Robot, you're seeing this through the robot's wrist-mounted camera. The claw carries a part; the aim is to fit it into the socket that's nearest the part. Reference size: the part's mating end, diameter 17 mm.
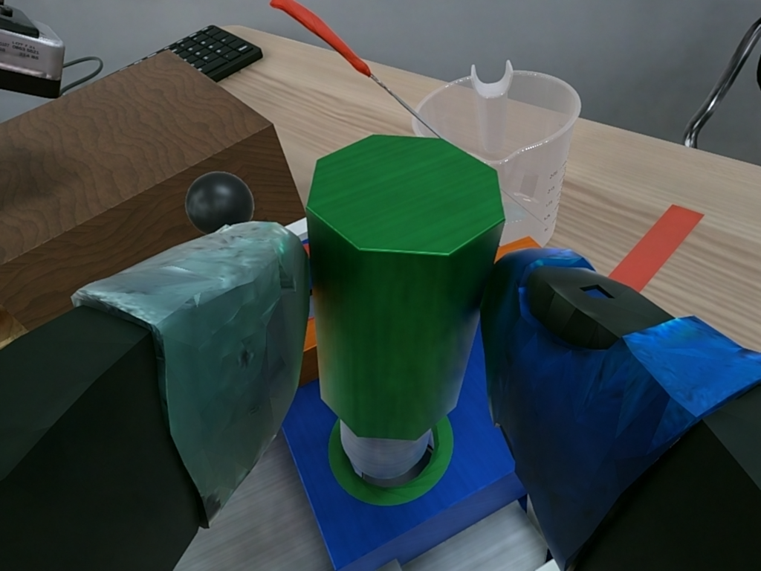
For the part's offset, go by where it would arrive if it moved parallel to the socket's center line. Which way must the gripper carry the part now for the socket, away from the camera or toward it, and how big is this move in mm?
Away from the camera, 3 mm.

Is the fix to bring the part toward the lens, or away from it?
Away from the lens, 3 mm.

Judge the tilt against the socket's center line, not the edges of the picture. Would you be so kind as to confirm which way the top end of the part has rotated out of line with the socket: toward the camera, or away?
Toward

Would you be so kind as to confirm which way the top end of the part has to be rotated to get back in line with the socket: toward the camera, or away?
Away

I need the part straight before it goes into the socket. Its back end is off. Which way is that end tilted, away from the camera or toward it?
Toward the camera.

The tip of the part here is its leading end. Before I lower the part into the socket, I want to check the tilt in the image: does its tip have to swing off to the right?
Yes

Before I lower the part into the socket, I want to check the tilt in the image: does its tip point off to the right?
No

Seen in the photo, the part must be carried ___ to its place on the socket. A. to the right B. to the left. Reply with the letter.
A

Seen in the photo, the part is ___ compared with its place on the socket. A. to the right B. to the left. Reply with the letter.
B

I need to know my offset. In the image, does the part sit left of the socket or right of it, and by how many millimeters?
Left of it, 1 mm
